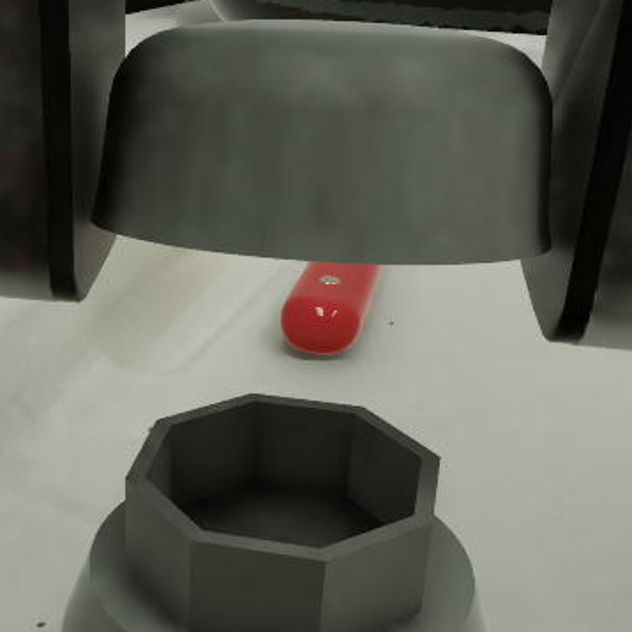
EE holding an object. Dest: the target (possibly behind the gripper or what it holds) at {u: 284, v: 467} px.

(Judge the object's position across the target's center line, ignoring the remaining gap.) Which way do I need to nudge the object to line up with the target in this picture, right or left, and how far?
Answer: Left, 1.0 mm
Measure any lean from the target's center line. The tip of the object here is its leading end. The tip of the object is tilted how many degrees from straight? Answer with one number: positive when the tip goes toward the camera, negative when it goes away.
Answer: +13°
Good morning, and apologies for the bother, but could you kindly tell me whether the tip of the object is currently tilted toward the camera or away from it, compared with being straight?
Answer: Toward
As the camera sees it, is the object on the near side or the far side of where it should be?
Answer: the near side
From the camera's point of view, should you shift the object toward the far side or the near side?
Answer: The far side
